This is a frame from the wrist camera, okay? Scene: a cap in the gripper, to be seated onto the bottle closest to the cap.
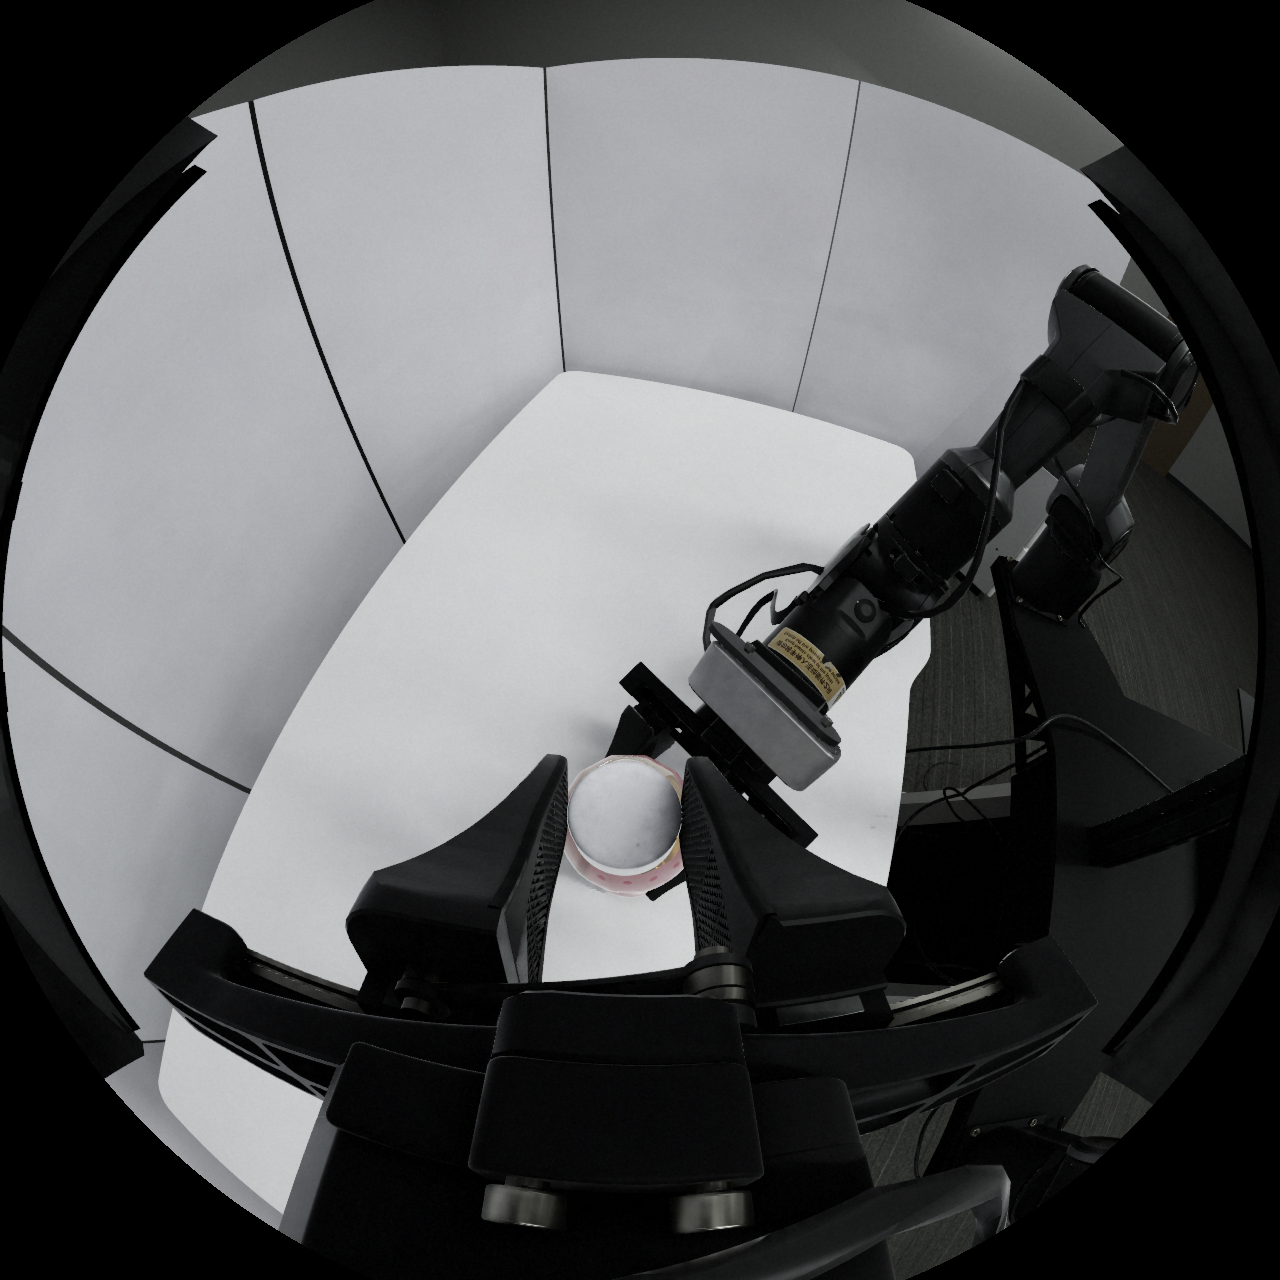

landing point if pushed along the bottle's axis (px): (626, 834)
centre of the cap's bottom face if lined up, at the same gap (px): (624, 774)
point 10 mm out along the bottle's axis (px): (625, 784)
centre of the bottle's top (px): (625, 791)
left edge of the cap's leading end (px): (571, 822)

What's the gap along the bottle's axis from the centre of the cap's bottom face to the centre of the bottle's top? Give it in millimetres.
Unclear from nearly end-on: probably 12 to 29 mm. A side view would help.

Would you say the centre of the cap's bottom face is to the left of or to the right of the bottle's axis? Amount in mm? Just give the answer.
right, 0.2 mm
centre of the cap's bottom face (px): (624, 824)

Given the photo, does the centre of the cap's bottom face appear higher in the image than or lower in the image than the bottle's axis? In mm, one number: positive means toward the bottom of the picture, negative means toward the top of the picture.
14.8

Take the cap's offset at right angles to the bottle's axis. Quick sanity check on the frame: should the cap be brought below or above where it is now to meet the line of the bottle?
Above

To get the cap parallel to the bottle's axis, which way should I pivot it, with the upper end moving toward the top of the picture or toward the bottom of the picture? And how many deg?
down, 5°
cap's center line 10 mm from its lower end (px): (624, 814)
